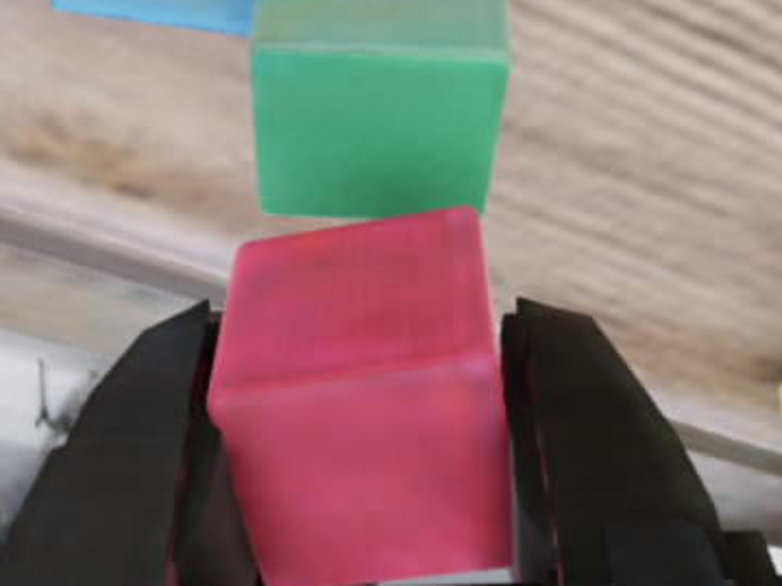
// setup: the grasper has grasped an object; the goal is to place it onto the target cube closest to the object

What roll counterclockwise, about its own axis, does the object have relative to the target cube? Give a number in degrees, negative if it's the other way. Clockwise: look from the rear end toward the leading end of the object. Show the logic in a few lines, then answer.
Across its leading end, its midline runs from (258, 337) to (492, 305)
Matched to the target cube, that would run from (255, 317) to (492, 325)
So it's rolled about 12° counterclockwise
Answer: 12
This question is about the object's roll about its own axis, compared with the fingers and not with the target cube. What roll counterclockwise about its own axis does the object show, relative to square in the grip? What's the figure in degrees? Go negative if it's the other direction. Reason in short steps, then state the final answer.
Across its leading end, its midline runs from (258, 337) to (492, 305)
Square in the fingers, that would run from (256, 327) to (493, 315)
So it's rolled about 6° counterclockwise
Answer: 6
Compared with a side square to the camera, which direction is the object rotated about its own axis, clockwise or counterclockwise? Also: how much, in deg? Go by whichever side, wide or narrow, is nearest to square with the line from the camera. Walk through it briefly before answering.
Across its leading end, its midline runs from (258, 337) to (492, 305)
Square to the camera, that would run from (255, 320) to (493, 322)
So it's rolled about 10° counterclockwise
Answer: 10 degrees counterclockwise
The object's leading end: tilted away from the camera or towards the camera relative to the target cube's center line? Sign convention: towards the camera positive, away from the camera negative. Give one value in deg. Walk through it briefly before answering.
If it were straight, the object would be seen about 55° from end-on
It's seen about 36° from end-on
Its rear end leans 55 - 36 = 19° towards the camera, so its leading end points away from the camera
Answer: -19
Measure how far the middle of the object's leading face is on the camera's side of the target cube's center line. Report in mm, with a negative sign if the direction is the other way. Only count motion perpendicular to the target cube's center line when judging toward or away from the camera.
-18.1
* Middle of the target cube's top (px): (374, 144)
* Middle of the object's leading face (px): (373, 321)
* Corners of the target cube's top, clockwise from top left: (244, 47), (516, 54), (486, 228), (256, 220)
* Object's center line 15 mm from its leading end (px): (373, 398)
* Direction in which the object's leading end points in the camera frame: [0.07, -0.56, 0.83]
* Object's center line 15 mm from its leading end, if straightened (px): (370, 426)
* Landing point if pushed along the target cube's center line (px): (375, 240)
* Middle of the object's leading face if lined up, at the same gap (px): (372, 229)
